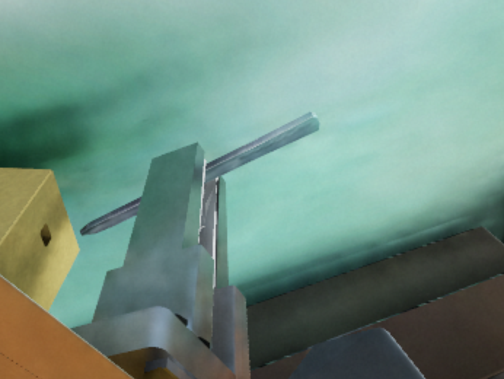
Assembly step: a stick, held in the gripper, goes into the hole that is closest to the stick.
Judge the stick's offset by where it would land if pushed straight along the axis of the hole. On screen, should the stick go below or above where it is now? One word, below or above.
below
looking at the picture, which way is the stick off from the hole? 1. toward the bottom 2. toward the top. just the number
2
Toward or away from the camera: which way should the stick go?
Toward the camera
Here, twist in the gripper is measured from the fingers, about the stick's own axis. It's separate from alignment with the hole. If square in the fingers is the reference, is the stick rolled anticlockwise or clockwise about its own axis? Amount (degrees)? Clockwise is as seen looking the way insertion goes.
Unclear from this view: probably between 4° clockwise and 37° anticlockwise. I'd look again from closer, or from another side.
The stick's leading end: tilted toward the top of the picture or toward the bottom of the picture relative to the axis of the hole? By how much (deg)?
26° down
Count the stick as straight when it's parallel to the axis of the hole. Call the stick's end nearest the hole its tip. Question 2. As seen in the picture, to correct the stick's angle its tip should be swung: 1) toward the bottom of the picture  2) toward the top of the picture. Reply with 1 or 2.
2
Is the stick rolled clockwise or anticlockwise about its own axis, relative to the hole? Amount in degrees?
Can't tell exactly from this view: somewhere between 4° clockwise and 37° anticlockwise. I'd look again from closer, or from another side.
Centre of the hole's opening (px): [45, 235]
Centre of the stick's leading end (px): [81, 233]
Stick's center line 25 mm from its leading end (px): [150, 199]
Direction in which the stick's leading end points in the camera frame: [-0.89, 0.44, 0.12]
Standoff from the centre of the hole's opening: 8.1 mm
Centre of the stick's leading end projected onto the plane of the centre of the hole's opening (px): [57, 231]
